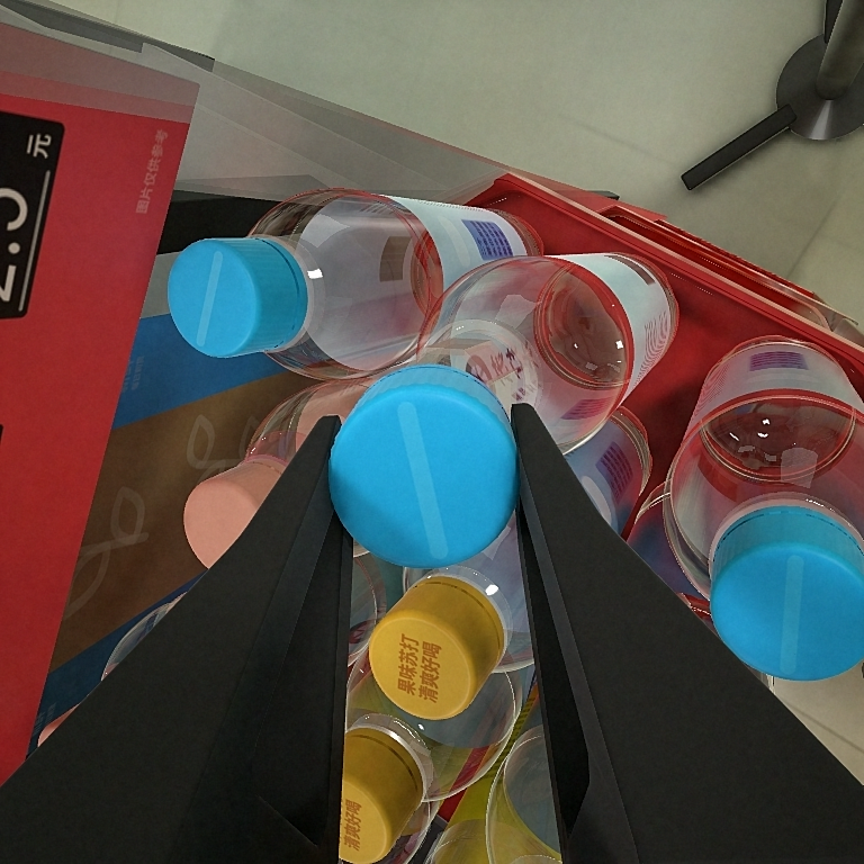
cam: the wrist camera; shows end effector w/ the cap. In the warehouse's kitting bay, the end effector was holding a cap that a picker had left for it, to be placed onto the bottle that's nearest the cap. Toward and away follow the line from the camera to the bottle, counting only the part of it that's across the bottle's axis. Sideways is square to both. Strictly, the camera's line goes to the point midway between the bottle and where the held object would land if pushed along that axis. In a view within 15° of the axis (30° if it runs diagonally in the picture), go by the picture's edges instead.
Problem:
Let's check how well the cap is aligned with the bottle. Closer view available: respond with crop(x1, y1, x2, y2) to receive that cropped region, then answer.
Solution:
crop(250, 250, 660, 660)
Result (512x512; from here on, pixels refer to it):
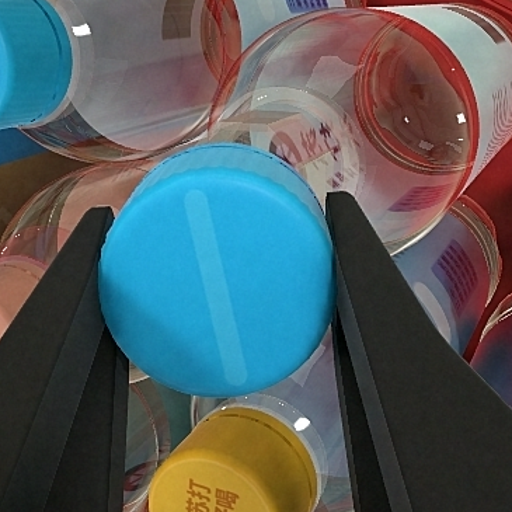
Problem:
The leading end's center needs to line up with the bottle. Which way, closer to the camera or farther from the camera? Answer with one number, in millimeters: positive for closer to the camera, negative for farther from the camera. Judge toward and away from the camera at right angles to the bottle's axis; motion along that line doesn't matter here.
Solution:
-8.3
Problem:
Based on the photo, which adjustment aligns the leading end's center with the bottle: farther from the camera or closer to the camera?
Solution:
farther
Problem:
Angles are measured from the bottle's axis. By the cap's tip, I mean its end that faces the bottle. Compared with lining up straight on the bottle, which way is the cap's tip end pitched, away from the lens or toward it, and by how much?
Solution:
Away from the lens, 20°
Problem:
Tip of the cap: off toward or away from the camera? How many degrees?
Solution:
Away, 20°
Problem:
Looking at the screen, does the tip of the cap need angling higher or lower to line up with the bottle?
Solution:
Lower
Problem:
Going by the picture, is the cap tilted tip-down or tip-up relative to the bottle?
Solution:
tip-up
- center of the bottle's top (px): (242, 186)
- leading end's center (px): (223, 246)
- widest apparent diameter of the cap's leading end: 210 px
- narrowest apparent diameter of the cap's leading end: 202 px
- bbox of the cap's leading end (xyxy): [119, 142, 329, 345]
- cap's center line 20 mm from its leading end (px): (216, 289)
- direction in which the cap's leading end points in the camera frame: [0.04, -0.23, 0.97]
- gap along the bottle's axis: 31.1 mm
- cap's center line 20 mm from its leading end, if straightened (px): (154, 289)
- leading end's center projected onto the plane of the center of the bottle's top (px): (299, 200)
